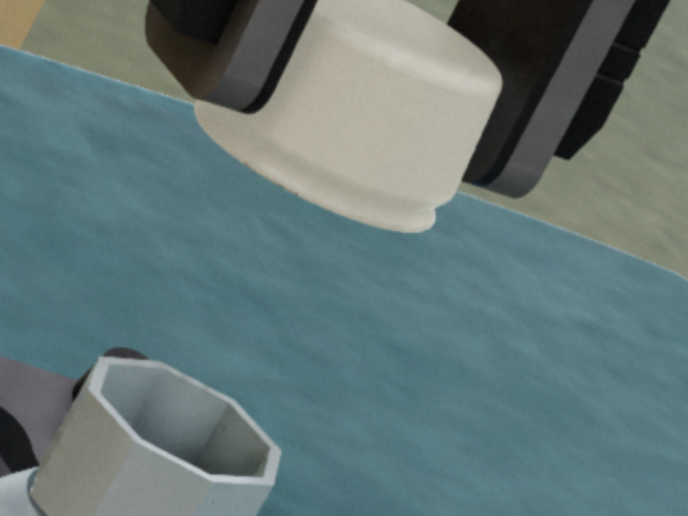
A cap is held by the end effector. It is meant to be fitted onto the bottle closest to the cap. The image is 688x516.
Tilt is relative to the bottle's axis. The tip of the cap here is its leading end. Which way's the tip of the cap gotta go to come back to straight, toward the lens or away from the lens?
Away

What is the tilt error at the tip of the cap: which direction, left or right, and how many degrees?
Right, 3°

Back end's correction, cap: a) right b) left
a

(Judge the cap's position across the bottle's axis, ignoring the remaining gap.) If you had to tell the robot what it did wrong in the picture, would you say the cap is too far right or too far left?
I'd say it's too far left.

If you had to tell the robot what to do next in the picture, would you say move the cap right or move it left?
I'd say move it right.

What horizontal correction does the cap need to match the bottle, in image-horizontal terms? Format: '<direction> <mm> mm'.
right 2 mm

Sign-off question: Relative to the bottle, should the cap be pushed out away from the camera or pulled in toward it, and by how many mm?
In toward the camera, 2 mm

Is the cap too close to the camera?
No.
